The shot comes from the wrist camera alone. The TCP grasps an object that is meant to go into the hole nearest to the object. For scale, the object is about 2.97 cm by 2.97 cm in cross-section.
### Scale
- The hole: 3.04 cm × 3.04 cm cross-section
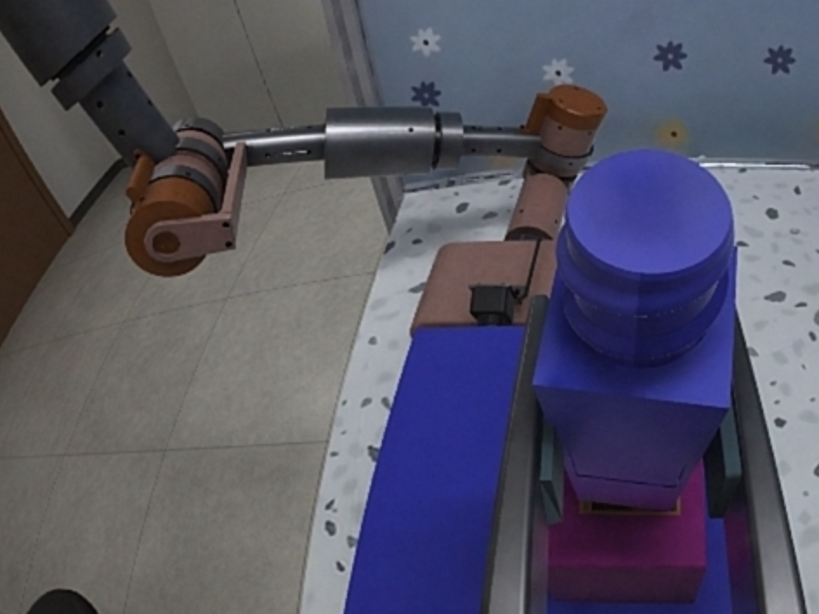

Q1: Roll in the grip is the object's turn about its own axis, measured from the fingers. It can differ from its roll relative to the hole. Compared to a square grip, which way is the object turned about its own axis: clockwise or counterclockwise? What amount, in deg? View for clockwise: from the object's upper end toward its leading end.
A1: Clockwise, 8°
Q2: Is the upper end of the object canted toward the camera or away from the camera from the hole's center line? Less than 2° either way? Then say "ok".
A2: Toward
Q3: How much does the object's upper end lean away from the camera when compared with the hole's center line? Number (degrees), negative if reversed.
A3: -14
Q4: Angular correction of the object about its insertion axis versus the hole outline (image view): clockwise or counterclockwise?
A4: counterclockwise
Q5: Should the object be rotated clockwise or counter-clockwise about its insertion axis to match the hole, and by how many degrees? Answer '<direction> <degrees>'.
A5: counter-clockwise 6
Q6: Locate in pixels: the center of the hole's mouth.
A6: (630, 469)
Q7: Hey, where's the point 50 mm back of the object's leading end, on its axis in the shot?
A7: (634, 411)
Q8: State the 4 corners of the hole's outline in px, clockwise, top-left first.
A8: (588, 429), (675, 430), (676, 511), (582, 510)
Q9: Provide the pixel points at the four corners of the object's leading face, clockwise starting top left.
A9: (591, 412), (679, 423), (670, 511), (578, 499)
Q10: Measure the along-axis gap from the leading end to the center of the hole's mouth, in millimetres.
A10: 6.2 mm
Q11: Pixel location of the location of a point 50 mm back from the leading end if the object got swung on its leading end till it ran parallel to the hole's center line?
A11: (625, 367)
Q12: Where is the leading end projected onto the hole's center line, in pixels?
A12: (630, 460)
